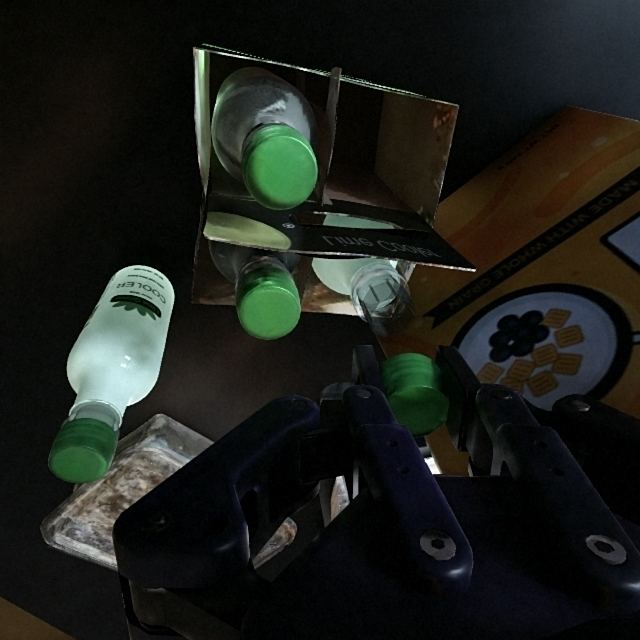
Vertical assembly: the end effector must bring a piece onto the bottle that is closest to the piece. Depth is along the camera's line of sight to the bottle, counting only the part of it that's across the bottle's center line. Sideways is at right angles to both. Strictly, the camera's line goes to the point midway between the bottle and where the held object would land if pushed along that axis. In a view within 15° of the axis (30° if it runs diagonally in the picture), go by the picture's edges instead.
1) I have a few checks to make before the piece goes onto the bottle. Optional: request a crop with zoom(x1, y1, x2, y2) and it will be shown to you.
zoom(260, 280, 430, 450)
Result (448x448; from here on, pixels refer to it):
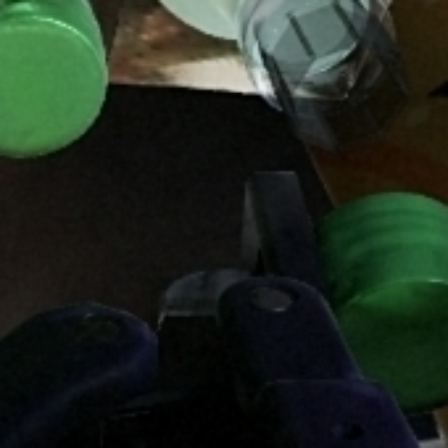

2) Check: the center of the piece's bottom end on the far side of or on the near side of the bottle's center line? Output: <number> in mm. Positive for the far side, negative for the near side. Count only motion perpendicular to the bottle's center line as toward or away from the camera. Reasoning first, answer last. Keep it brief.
Leading end at (384, 261), bottle at (348, 96)
Gap along the axis ≈ 30.6 mm
Pushed straight on, it lands at (323, 143)
Its miss has a component of 29.8 px to the far side
Scale that way ≈ 5.1 px/mm
Offset = 29.8 / 5.1 = 5.8 mm
Answer: 5.8

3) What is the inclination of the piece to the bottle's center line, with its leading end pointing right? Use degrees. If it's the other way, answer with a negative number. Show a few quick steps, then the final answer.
Leading end at (384, 261)
10 mm back along its center line: (396, 312)
If it were straight, that would be at (408, 309)
The difference has a component of 11.8 px left
At about 7.63 px/mm, that's 11.8 / 7.63 = 1.5 mm
Its tail end leans asin(1.5 / 10) = 9° that way, so its leading end points right
Answer: 9

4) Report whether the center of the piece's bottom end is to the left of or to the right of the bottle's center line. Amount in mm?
6.9 mm left

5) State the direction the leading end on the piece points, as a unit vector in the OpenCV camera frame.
[-0.01, -0.55, 0.83]

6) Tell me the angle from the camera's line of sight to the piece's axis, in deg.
42
